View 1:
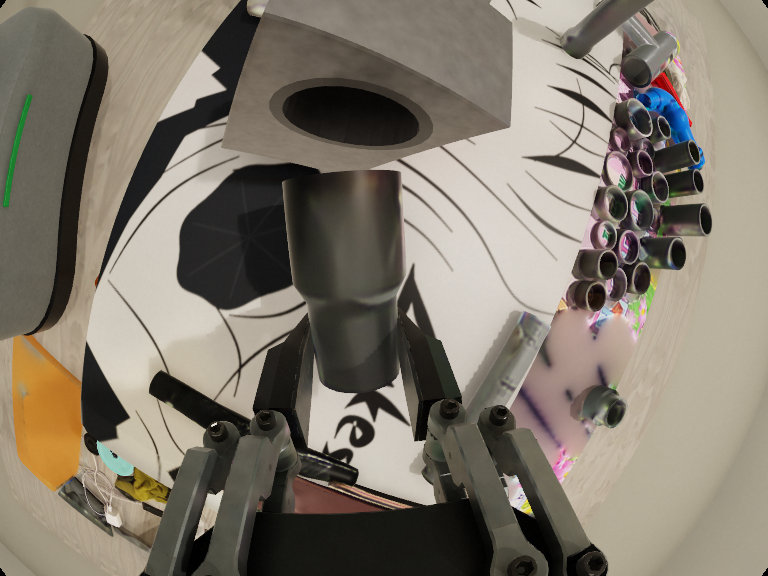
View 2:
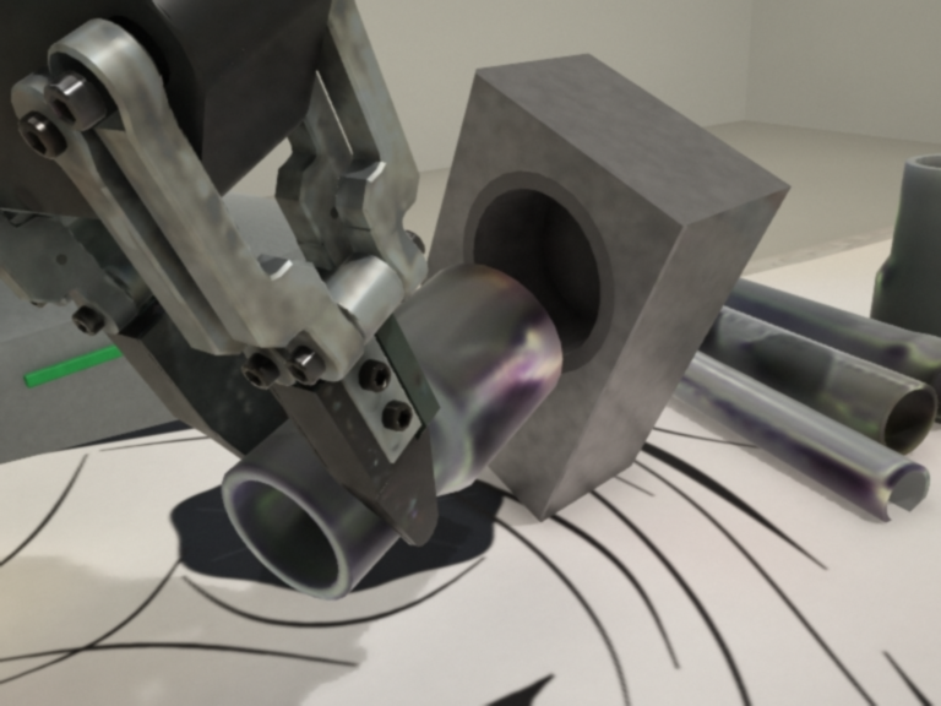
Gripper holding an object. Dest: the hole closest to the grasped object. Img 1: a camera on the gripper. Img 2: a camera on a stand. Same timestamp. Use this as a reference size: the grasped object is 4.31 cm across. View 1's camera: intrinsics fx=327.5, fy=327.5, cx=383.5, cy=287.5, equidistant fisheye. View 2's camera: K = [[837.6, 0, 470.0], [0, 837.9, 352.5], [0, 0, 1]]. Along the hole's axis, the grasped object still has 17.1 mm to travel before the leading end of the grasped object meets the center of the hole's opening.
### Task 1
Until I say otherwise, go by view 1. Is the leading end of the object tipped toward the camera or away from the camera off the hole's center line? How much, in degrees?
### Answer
toward, 9°
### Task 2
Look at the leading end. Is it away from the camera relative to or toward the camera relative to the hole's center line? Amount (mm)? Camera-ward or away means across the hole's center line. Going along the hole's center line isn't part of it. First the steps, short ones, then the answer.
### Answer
View 1: leading end at [341, 176], hole at [350, 120]
View 2: leading end at [488, 337], hole at [532, 275]
Let g be the gap along the axis, d the offset away from view 1's camera, and s the offset to the right in view 1
s ≈ 0.9 mm
In view 1 it looks 20.7 mm out along the axis: 0.91 g + 0.41 d = 20.7
In view 2 it looks 11.4 mm across the axis (down is positive): 0.87 d + 0.48 s = 11.4
Solving: g = 17.1 mm, d = 12.6 mm
Answer: away, 12.6 mm
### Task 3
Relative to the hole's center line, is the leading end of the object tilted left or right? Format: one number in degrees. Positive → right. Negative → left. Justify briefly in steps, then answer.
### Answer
Leading end at [341, 176]
50 mm back along its center line: [352, 308]
If it were straight, that would be at [320, 312]
The difference has a component of 32.7 px right
At about 2.66 px/mm, that's 32.7 / 2.66 = 12.3 mm
Its tail end leans asin(12.3 / 50) = 14° that way, so its leading end points left
Answer: -14
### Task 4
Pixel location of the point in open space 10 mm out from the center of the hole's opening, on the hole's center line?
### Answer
[344, 147]
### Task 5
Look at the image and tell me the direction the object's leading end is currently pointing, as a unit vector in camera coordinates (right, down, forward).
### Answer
[-0.06, -0.96, -0.27]
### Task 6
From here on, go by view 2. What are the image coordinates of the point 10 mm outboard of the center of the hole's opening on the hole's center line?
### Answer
[506, 285]
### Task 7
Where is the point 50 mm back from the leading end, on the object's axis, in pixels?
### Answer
[371, 450]
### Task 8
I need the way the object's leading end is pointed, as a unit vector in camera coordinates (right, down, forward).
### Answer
[0.53, -0.51, 0.67]
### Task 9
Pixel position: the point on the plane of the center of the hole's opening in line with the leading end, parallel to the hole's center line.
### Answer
[533, 319]
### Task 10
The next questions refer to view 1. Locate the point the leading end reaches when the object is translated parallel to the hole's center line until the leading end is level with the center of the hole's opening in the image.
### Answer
[349, 134]
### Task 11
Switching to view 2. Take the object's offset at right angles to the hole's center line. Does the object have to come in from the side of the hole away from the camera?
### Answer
Yes
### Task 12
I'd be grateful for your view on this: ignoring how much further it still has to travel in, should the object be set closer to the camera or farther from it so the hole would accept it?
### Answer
closer
